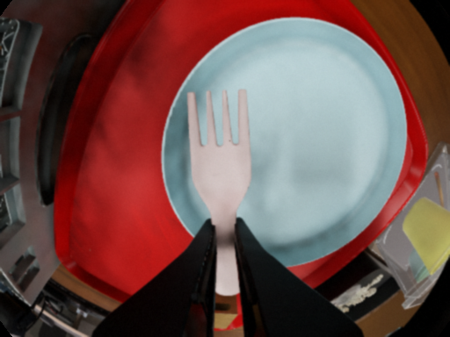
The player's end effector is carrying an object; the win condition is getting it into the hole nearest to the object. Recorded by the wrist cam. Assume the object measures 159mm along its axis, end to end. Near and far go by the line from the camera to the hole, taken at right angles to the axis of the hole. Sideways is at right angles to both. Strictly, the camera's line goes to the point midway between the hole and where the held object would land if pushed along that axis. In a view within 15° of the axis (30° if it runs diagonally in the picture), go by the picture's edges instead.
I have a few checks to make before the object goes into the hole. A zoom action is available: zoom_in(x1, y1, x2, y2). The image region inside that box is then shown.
zoom_in(190, 220, 290, 320)
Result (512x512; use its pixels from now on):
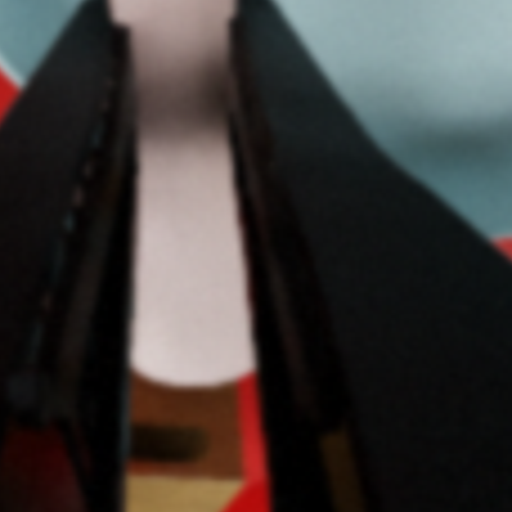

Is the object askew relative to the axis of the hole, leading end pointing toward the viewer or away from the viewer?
away

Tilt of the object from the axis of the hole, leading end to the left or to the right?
right

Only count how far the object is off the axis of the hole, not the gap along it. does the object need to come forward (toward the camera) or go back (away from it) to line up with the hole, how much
forward, 5 mm

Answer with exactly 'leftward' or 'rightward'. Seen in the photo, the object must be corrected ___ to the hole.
leftward

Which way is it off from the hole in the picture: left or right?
Right
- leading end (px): (198, 378)
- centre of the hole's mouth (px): (143, 442)
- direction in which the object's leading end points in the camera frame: [0.04, 0.87, 0.49]
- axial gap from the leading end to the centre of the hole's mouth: 23 mm
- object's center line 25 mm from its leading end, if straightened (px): (235, 308)
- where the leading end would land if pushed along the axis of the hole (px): (170, 429)
